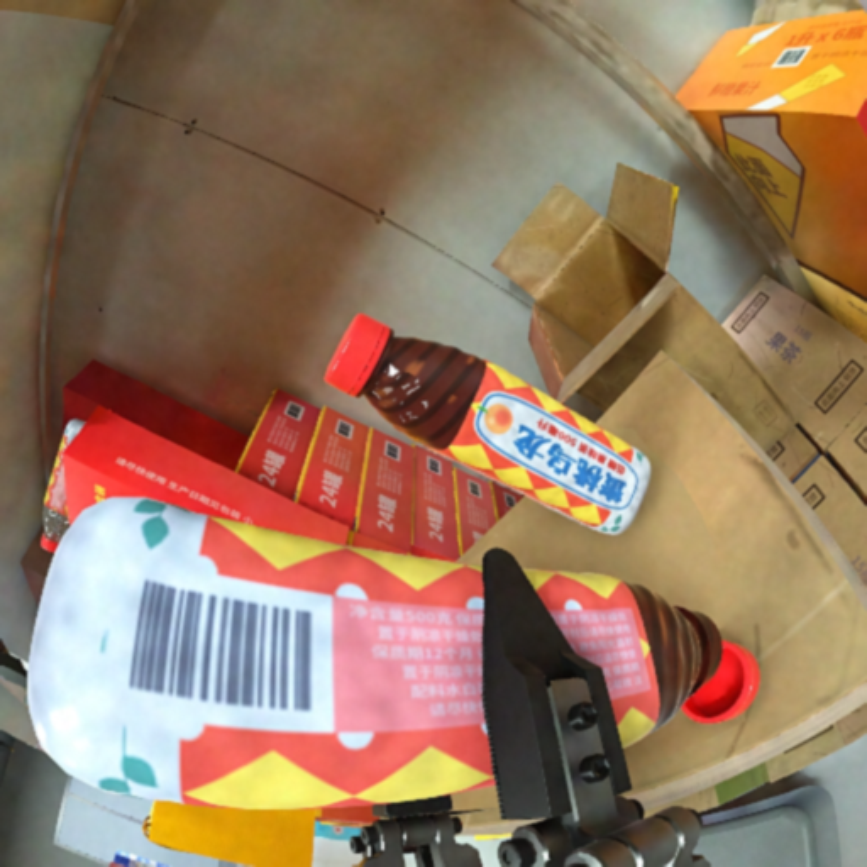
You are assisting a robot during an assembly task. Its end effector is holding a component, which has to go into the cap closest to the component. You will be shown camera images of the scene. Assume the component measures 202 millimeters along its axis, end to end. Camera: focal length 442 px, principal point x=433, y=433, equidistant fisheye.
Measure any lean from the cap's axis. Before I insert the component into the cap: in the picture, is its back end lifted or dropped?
Dropped
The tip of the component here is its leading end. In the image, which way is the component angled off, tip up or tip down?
Tip up
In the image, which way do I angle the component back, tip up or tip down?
Tip down
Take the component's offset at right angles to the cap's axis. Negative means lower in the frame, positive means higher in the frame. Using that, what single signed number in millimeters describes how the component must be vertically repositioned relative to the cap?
-12.5 mm
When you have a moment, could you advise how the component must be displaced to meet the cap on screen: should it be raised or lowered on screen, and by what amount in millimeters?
Lowered, 12.5 mm
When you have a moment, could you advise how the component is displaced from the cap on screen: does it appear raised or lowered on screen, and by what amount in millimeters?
Raised, 12.5 mm
